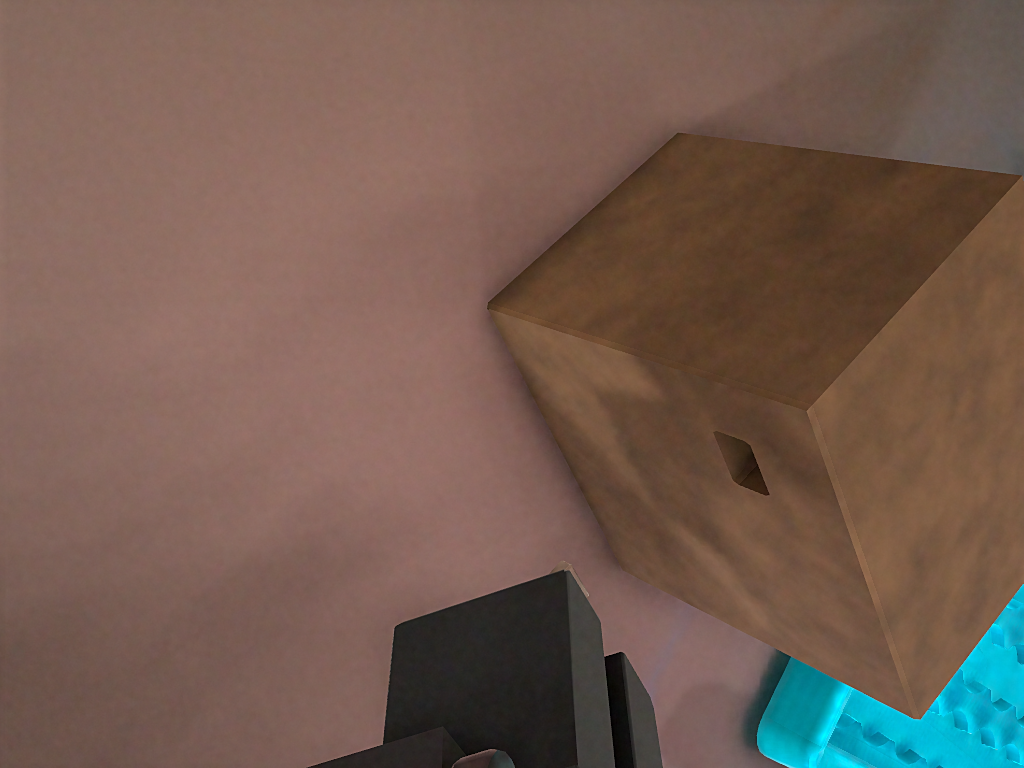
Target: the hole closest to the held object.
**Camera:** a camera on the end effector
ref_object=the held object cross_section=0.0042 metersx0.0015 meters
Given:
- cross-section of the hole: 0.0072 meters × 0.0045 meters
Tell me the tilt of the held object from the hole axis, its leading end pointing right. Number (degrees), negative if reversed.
-1

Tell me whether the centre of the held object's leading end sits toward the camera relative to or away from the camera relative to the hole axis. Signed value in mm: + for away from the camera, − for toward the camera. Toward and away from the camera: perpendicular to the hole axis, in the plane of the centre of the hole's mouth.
-0.3

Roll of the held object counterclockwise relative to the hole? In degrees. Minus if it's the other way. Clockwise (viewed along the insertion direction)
+3
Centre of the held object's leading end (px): (576, 577)
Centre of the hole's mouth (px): (741, 463)
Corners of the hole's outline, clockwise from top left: (711, 429), (749, 442), (770, 497), (734, 483)
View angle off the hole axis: 64°
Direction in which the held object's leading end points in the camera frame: [0.66, -0.64, 0.38]

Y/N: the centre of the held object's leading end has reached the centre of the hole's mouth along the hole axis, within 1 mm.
No
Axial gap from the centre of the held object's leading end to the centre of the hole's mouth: 18.9 mm
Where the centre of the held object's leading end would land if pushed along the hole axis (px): (711, 434)
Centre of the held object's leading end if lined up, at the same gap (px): (607, 608)
